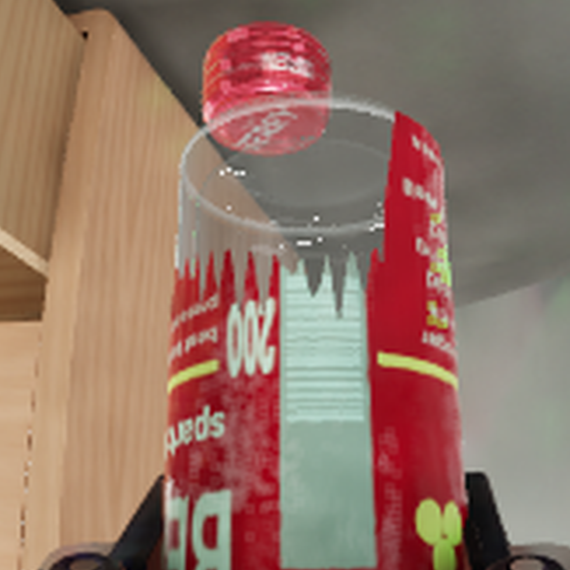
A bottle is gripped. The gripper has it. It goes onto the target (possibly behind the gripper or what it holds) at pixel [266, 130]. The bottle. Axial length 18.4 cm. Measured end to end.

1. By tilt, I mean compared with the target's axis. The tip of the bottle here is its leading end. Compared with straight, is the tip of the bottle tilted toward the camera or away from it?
The tip is tilted 3° away from the camera.
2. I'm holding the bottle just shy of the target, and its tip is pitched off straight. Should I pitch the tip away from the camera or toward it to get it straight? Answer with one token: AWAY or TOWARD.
TOWARD
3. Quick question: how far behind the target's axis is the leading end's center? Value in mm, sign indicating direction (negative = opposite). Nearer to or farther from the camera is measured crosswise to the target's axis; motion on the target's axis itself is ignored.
0
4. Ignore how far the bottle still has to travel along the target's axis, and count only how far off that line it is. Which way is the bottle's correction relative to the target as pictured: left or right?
Left
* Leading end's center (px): (310, 157)
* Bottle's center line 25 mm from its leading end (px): (311, 266)
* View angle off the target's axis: 59°
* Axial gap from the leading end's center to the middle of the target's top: 7 mm
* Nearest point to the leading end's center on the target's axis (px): (265, 156)
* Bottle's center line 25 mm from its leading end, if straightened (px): (311, 268)
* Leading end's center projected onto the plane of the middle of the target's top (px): (310, 130)
